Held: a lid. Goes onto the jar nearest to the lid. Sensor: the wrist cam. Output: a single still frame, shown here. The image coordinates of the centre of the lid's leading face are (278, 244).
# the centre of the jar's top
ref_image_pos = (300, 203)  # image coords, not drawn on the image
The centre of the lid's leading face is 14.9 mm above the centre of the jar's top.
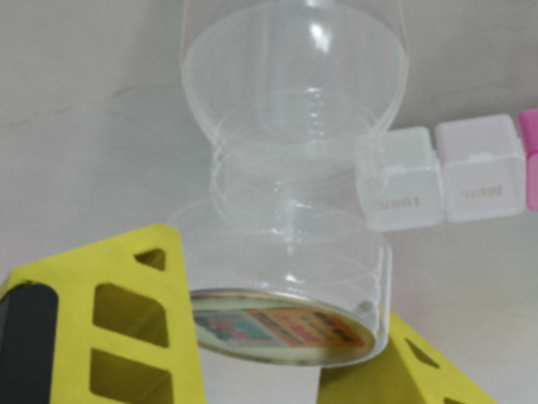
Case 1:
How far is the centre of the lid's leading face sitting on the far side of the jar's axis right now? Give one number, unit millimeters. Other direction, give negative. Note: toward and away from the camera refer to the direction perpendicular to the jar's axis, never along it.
-11.6

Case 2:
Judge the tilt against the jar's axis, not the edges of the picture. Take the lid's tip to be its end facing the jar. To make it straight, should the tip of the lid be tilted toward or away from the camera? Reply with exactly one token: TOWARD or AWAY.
AWAY

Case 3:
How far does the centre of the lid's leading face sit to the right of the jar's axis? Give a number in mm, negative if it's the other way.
-4.3

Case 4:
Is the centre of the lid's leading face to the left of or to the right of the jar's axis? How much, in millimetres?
Left, 4.3 mm

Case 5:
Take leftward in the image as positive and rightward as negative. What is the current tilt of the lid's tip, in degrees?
-8°

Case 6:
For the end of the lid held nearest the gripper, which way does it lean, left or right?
left

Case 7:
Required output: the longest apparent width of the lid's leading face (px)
228 px

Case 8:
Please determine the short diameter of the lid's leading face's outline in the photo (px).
89 px

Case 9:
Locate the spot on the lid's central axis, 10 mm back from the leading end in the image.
(270, 302)

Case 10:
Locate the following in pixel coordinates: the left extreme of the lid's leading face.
(166, 233)

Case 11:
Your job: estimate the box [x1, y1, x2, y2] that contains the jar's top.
[214, 155, 386, 245]

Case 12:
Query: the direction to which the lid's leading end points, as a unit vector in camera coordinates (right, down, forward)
[0.12, -0.80, 0.59]

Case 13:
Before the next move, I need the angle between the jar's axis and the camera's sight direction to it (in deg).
59 degrees

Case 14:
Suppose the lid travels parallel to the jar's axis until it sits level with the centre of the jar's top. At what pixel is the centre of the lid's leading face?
(276, 171)

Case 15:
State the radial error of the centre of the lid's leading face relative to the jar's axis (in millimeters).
12.4 mm
